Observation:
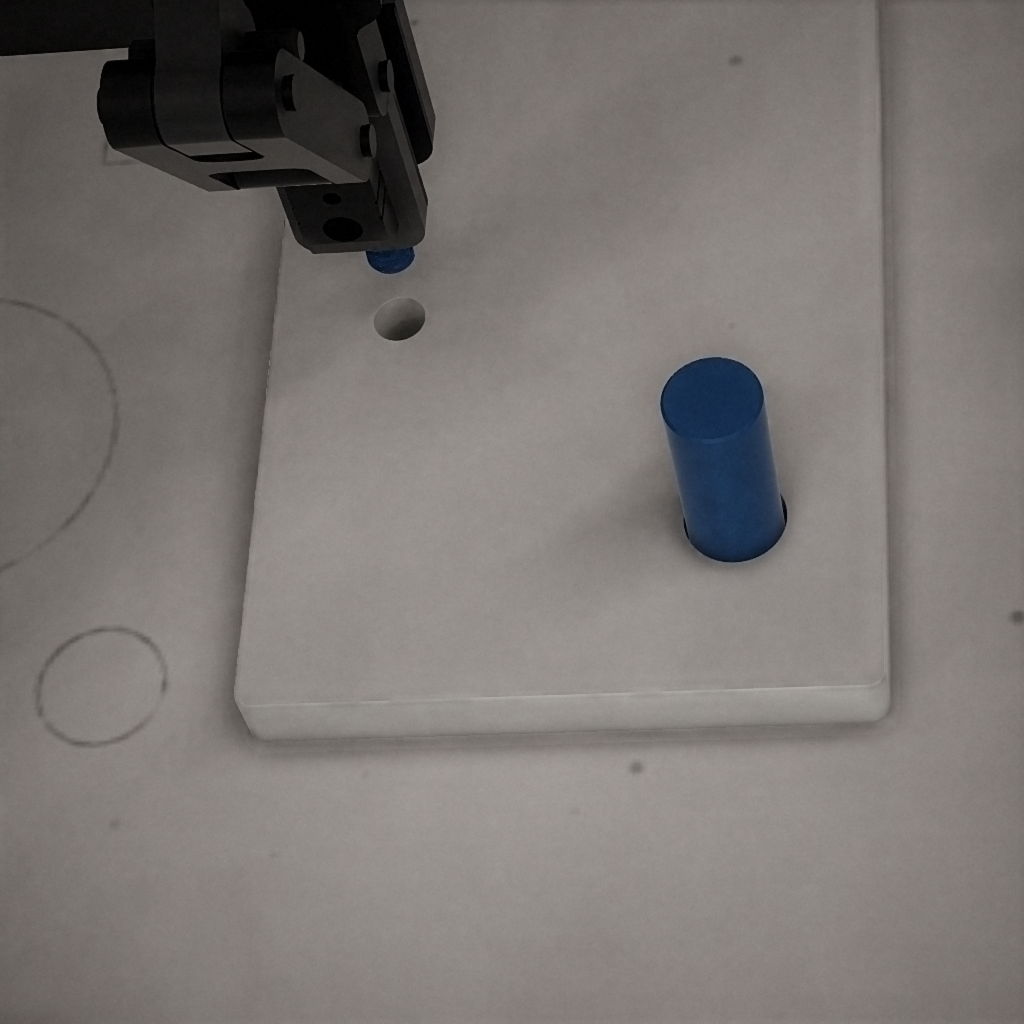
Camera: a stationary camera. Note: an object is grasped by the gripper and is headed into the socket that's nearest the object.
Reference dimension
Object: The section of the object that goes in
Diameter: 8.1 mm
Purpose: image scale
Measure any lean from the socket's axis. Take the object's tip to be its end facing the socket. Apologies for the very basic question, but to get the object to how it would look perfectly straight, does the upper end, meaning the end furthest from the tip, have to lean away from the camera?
No
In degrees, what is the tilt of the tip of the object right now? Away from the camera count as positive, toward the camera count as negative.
-3°
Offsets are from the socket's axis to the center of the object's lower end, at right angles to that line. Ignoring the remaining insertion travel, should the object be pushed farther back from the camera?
No.
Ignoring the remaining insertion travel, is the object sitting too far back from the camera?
Yes.
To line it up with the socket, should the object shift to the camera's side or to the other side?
the camera's side
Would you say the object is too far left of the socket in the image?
No
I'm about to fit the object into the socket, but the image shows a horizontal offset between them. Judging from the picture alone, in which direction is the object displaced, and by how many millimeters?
Right, 2.0 mm.
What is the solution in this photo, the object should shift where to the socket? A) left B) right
A
